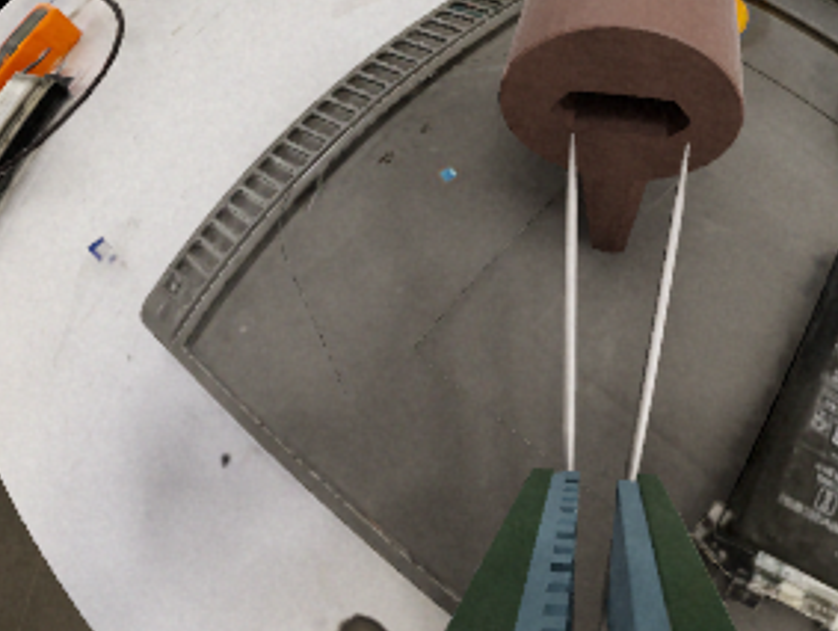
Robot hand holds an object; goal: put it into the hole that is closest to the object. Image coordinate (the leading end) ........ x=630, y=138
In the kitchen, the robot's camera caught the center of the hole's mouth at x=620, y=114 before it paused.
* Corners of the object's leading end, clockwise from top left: x=571, y=132, x=688, y=144, x=687, y=146, x=572, y=134
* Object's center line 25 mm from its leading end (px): x=617, y=275
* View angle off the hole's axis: 46°
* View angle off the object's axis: 64°
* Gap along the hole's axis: 3.1 mm
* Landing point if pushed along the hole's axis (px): x=631, y=125
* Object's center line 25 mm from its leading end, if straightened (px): x=618, y=261
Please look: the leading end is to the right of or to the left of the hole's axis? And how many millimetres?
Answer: 1.9 mm right
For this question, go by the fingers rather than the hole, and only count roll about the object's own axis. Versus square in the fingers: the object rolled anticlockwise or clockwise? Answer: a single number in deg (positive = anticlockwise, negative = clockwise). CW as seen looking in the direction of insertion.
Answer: 1
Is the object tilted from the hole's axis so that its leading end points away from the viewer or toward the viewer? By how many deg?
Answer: 16° toward
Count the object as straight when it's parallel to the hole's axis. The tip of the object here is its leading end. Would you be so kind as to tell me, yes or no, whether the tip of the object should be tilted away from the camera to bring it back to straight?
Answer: Yes
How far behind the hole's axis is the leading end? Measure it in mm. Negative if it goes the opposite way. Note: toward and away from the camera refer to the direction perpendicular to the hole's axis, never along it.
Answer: 2.6
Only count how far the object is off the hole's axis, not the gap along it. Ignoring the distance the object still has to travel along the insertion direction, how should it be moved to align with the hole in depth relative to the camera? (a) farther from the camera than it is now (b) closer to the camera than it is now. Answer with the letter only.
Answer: b
